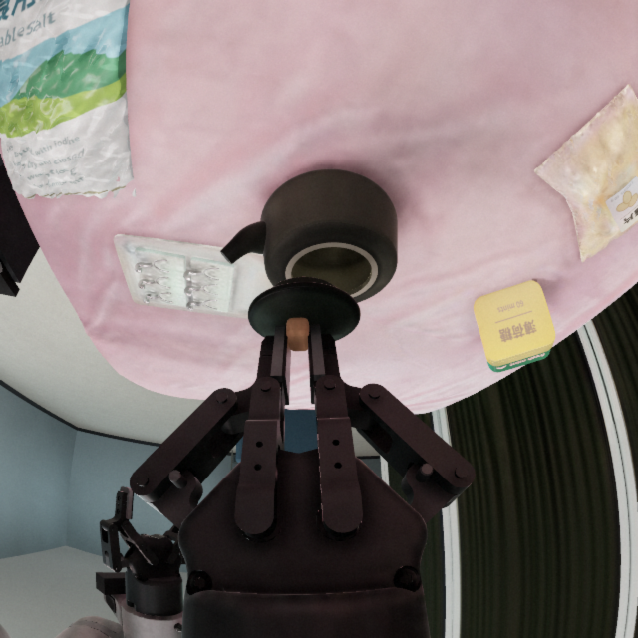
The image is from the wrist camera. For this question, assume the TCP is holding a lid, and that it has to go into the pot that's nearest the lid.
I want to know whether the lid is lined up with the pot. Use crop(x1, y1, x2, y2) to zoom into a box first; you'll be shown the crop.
crop(190, 170, 420, 400)
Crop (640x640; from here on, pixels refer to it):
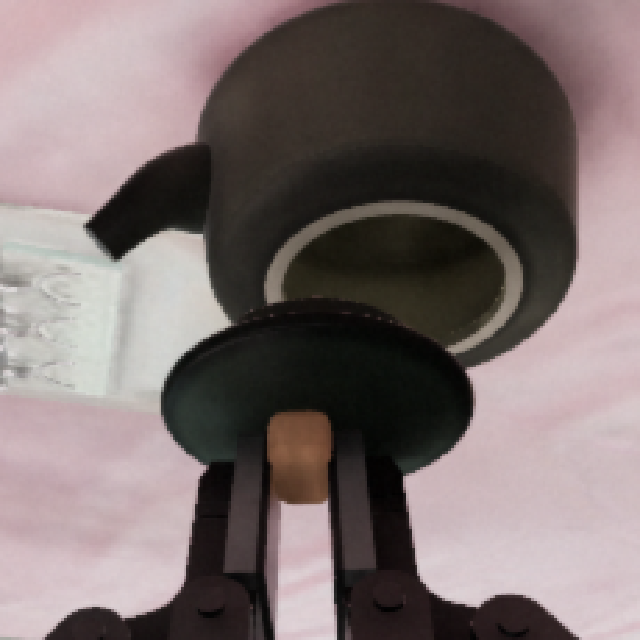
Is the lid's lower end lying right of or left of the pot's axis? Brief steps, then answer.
Leading end at (317, 363), pot at (394, 293)
Gap along the axis ≈ 25.4 mm
Pushed straight in, it lands at (318, 267)
Its miss has a component of 75.9 px left
Scale that way ≈ 4.55 px/mm
Offset = 75.9 / 4.55 = 16.7 mm
Answer: Left
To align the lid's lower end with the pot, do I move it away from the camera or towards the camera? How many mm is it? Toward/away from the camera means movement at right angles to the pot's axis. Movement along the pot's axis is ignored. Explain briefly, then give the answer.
Leading end at (317, 363), pot at (394, 293)
Gap along the axis ≈ 25.4 mm
Pushed straight in, it lands at (318, 267)
Its miss has a component of 28.5 px towards the camera
Scale that way ≈ 2.92 px/mm
Offset = 28.5 / 2.92 = 9.8 mm
Answer: 9.8 mm away
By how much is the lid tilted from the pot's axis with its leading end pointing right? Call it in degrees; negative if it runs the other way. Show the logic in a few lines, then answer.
Leading end at (317, 363)
20 mm back along its center line: (318, 451)
If it were straight, that would be at (317, 451)
The difference has a component of 1.0 px right
At about 5.34 px/mm, that's 1.0 / 5.34 = 0.2 mm
Its tail end leans asin(0.2 / 20) = 1° that way, so its leading end points left
Answer: -1
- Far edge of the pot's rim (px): (393, 358)
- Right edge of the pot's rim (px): (507, 291)
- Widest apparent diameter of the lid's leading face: 211 px
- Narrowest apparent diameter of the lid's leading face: 123 px
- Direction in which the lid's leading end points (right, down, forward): [-0.03, -0.85, 0.53]
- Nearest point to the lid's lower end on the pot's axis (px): (400, 388)
